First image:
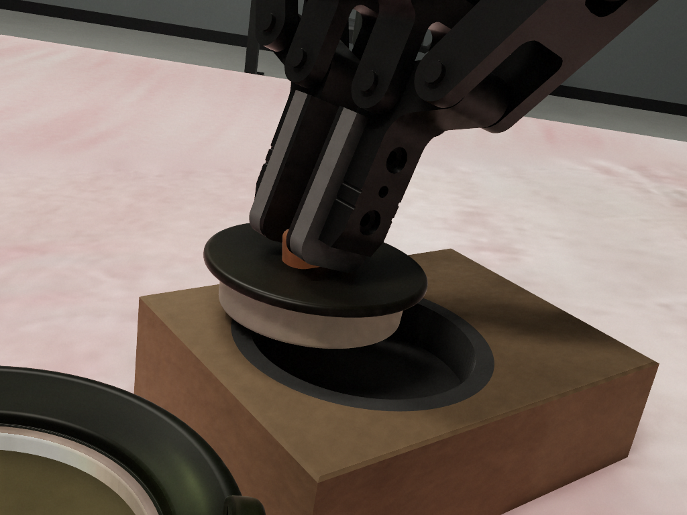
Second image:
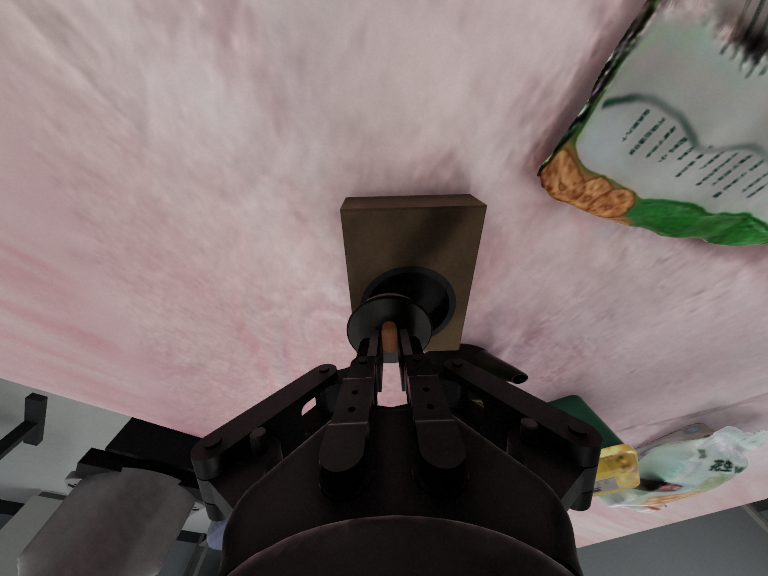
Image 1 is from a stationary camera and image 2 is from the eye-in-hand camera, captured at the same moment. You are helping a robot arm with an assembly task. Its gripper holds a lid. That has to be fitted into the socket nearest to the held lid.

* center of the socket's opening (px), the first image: [363, 336]
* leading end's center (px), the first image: [309, 306]
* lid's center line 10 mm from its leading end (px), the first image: [315, 271]
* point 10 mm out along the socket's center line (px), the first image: [369, 302]
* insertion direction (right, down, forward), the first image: [-0.15, 0.91, 0.38]
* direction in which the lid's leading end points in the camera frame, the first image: [-0.16, 0.92, 0.35]
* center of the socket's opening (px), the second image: [408, 308]
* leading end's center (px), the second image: [389, 321]
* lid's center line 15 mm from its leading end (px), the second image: [389, 334]
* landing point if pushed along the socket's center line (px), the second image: [388, 318]
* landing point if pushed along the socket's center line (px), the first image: [308, 317]
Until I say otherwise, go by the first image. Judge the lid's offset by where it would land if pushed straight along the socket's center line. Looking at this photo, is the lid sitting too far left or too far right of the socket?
It's sitting too far left.
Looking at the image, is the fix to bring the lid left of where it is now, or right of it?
The fix is to bring it right.
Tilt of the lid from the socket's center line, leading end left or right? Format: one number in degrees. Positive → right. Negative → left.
-1
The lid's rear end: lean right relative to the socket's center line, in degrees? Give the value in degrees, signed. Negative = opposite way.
1
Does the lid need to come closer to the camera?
Yes.
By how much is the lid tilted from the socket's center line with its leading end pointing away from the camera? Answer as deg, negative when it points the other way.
-2
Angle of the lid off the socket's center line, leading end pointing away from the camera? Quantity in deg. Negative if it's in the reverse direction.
-2
